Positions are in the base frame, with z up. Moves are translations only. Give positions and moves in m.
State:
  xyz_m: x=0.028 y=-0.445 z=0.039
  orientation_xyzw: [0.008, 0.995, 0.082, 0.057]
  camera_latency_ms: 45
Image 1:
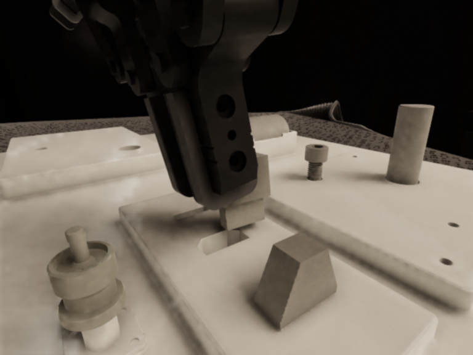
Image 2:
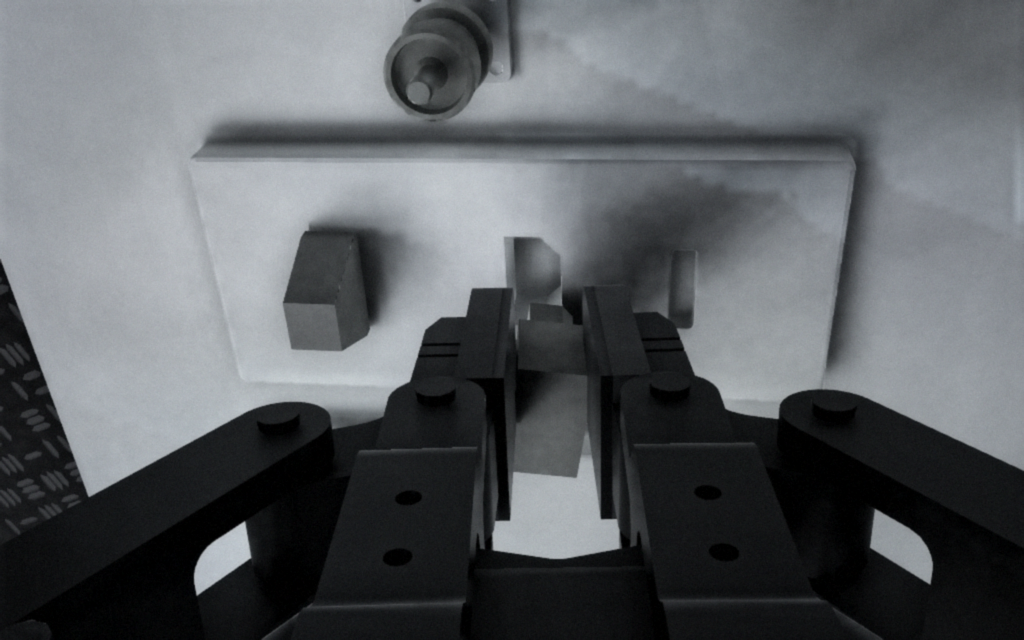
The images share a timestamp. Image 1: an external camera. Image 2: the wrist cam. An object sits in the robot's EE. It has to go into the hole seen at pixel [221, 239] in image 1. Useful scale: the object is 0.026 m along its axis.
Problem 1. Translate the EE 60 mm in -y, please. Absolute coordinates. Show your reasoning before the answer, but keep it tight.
Now at x=0.028 y=-0.445 z=0.039
Move by x=0.000 y=-0.060 z=0.000
x: 0.028 + 0.000 = 0.028
y: -0.445 - 0.060 = -0.505
z: 0.039 + 0.000 = 0.039
Answer: x=0.028 y=-0.505 z=0.039
